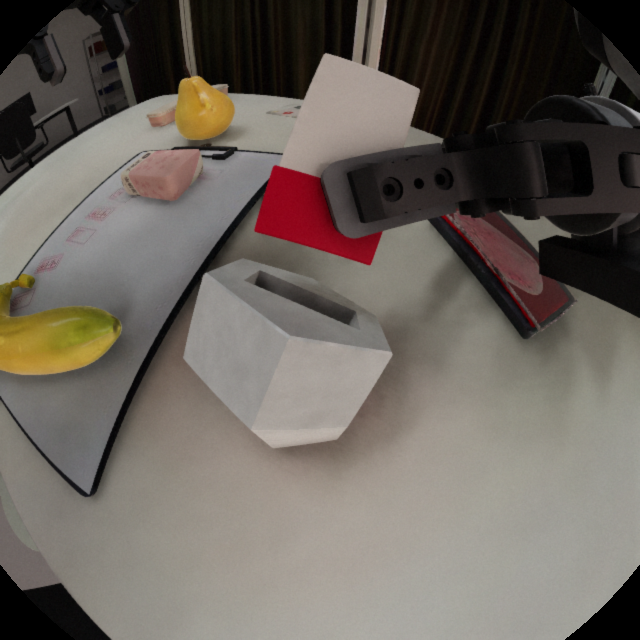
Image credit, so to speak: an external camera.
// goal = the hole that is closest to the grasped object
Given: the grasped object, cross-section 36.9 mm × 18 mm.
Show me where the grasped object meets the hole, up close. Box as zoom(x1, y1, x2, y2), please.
zoom(130, 70, 490, 430)
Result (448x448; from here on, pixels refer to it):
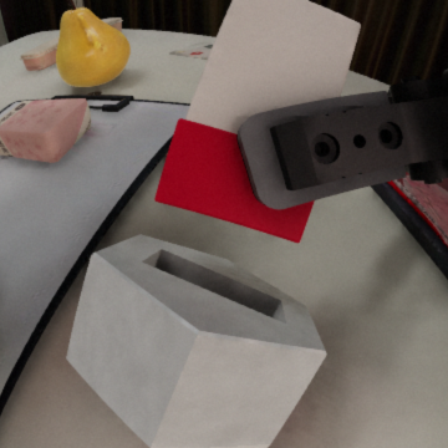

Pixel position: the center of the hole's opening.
(218, 282)

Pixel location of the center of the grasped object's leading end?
(226, 217)

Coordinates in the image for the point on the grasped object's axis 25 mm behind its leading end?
(255, 127)

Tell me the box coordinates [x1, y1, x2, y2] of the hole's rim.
[141, 249, 286, 324]

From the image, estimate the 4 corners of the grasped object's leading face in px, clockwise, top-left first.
(153, 201), (162, 196), (284, 232), (299, 244)

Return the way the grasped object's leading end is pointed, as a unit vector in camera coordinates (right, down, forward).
[-0.30, 0.89, 0.34]

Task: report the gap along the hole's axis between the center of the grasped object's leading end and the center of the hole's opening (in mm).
16.1

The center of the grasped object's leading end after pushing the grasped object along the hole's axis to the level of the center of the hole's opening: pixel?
(203, 272)

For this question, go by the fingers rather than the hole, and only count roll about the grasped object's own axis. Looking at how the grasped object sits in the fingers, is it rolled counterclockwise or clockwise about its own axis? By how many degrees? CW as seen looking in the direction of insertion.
3° clockwise

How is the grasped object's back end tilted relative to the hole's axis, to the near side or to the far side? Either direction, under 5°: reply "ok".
ok

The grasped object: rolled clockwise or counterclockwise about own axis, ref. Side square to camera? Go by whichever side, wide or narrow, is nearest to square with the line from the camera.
counterclockwise

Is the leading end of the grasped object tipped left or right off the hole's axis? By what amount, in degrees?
6° right

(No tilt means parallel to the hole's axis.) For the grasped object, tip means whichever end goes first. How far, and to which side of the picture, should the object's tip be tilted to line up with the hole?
6° to the left

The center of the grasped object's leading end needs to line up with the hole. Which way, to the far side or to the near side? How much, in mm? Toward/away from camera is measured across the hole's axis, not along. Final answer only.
4.0 mm to the near side

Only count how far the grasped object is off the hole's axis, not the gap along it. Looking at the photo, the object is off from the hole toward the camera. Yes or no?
No

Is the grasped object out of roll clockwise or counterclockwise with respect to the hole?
counterclockwise
